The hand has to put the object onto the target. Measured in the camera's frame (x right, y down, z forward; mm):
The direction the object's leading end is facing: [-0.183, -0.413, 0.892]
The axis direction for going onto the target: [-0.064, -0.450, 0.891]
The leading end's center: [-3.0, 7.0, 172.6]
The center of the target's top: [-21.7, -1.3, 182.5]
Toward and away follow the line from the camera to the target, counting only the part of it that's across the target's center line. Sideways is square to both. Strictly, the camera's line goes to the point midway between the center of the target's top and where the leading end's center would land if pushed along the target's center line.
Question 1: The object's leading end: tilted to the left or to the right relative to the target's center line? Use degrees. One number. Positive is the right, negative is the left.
-7
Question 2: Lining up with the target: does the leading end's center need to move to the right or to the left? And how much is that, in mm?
17.9 mm left
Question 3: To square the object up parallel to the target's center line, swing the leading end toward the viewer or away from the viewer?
toward
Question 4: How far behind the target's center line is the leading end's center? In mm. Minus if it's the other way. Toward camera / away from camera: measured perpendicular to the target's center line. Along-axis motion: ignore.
2.5
